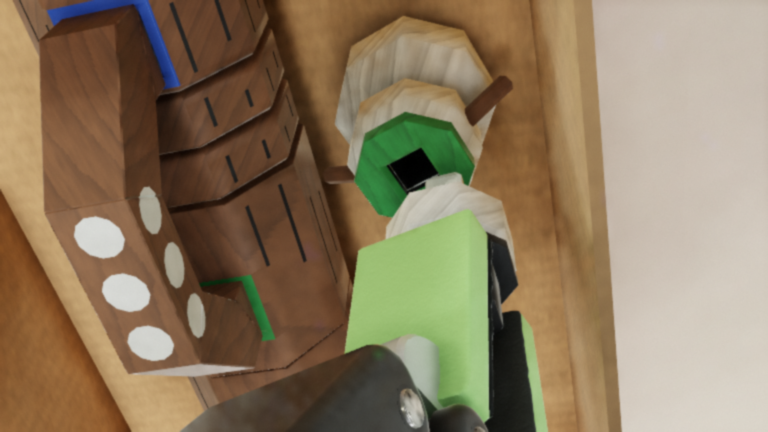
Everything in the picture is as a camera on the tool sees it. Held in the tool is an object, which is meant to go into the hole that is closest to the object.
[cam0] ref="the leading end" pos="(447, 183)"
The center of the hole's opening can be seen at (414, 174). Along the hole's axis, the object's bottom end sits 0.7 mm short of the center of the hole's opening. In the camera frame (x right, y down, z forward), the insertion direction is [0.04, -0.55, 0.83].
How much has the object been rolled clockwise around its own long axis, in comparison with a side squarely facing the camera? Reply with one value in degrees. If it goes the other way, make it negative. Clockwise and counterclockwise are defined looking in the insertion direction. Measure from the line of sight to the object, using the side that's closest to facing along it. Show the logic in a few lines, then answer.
Across its leading end, its midline runs from (432, 187) to (462, 180)
Square to the camera, that would run from (432, 184) to (462, 183)
So it's rolled about 13° counterclockwise
Final answer: -13

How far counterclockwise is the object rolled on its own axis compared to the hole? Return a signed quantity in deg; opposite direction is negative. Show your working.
Across its leading end, its midline runs from (432, 187) to (462, 180)
Matched to the hole, that would run from (434, 190) to (460, 177)
So it's rolled about 14° clockwise
Final answer: -14

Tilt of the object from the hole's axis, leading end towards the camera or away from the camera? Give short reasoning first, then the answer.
Leading end at (447, 183)
10 mm back along its center line: (448, 211)
If it were straight, that would be at (448, 208)
The difference has a component of 3.1 px away from the camera
At about 3.95 px/mm, that's 3.1 / 3.95 = 0.8 mm
Its back end leans asin(0.8 / 10) = 5° that way, so its leading end points towards the camera
Final answer: Towards

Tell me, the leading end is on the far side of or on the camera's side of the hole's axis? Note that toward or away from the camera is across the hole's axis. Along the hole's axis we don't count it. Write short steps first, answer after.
Leading end at (447, 183), hole at (414, 174)
Gap along the axis ≈ 0.7 mm
Pushed straight in, it lands at (447, 182)
Its miss has a component of 8.0 px away from the camera
Scale that way ≈ 3.87 px/mm
Offset = 8.0 / 3.87 = 2.1 mm
Final answer: Far side

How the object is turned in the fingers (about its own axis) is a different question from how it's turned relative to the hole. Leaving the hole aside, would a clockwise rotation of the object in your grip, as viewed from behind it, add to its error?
Yes

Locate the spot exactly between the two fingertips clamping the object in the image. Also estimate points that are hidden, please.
(440, 302)

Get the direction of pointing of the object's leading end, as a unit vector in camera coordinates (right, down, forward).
[0.04, -0.62, 0.79]

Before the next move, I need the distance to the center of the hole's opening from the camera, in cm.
18.2 cm

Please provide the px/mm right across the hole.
4.5

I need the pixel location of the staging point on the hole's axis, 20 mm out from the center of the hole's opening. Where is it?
(413, 225)
